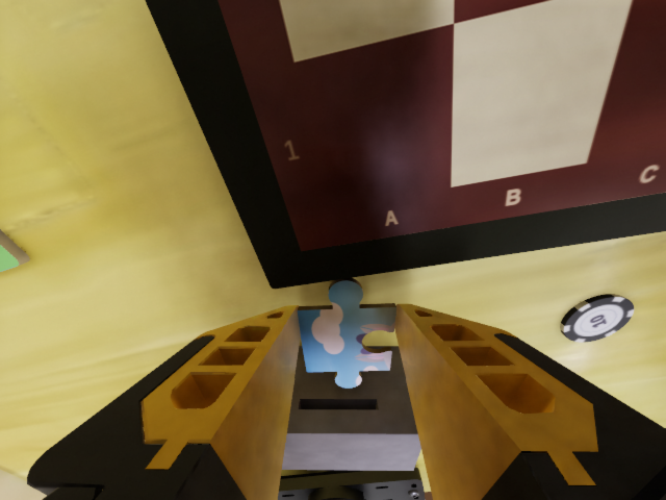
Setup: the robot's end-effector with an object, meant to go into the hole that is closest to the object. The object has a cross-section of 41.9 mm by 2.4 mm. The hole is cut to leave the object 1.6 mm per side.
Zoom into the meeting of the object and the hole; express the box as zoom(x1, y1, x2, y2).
zoom(270, 230, 500, 460)
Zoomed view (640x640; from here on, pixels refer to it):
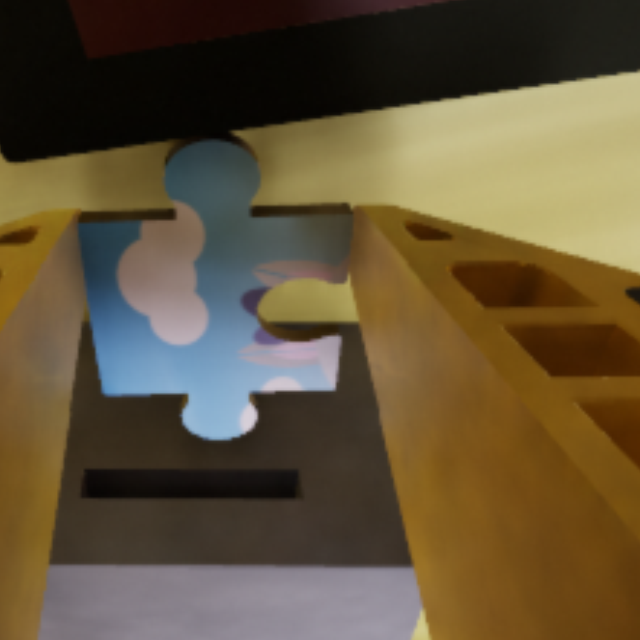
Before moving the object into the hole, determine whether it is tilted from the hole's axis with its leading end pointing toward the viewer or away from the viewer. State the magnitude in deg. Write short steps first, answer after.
If it were straight, the object would be seen about 31° from end-on
It's seen about 31° from end-on
Its back end leans 31 - 31 = 0°
Answer: 0°
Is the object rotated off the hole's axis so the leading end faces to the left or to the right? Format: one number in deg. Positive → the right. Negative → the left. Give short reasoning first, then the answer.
Leading end at (219,433)
50 mm back along its center line: (213,240)
If it were straight, that would be at (225,238)
The difference has a component of 11.7 px to the left
At about 6.44 px/mm, that's 11.7 / 6.44 = 1.8 mm
Its back end leans asin(1.8 / 50) = 2° that way, so its leading end points to the right
Answer: 2
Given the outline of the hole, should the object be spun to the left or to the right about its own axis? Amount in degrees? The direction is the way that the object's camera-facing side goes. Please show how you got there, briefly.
Across its leading end, its midline runs from (197,433) to (242,432)
Matched to the hole, that would run from (197,433) to (242,432)
So it's rolled about 0°
Answer: 0°
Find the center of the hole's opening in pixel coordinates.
(191,483)
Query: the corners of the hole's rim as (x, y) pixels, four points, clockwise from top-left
(83,469), (298,469), (303,499), (79,498)
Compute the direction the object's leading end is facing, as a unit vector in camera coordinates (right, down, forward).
[0.05, 0.88, 0.46]
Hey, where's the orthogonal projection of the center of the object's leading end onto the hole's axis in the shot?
(190,435)
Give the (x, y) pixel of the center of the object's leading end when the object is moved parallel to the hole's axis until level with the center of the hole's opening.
(218,481)
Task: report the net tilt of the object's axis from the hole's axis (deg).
2
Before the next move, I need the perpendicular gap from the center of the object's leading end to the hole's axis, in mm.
5.6
